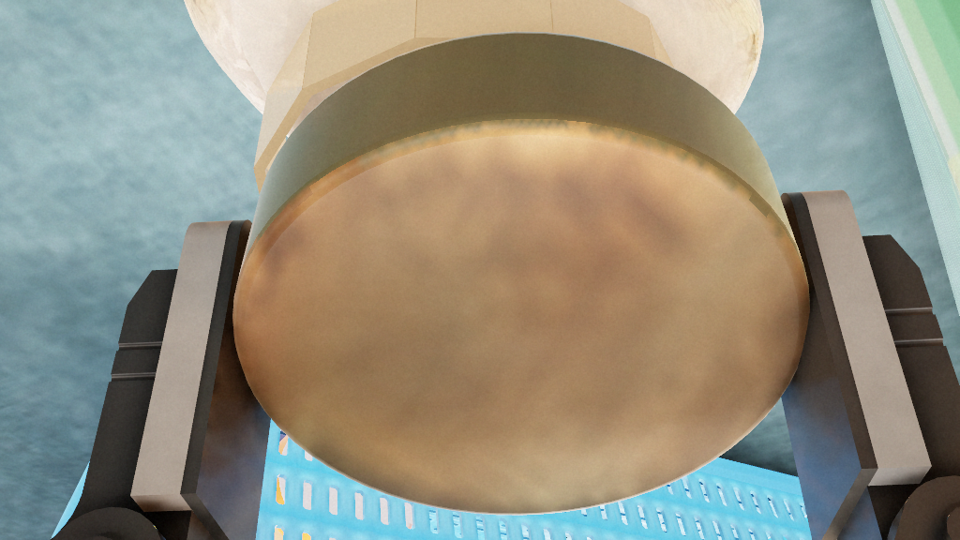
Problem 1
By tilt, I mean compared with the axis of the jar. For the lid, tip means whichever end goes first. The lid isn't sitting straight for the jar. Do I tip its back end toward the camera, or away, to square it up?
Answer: Away

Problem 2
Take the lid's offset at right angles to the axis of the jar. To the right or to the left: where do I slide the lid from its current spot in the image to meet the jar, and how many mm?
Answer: To the left, 5 mm

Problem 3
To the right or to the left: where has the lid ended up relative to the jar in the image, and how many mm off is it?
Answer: To the right, 5 mm
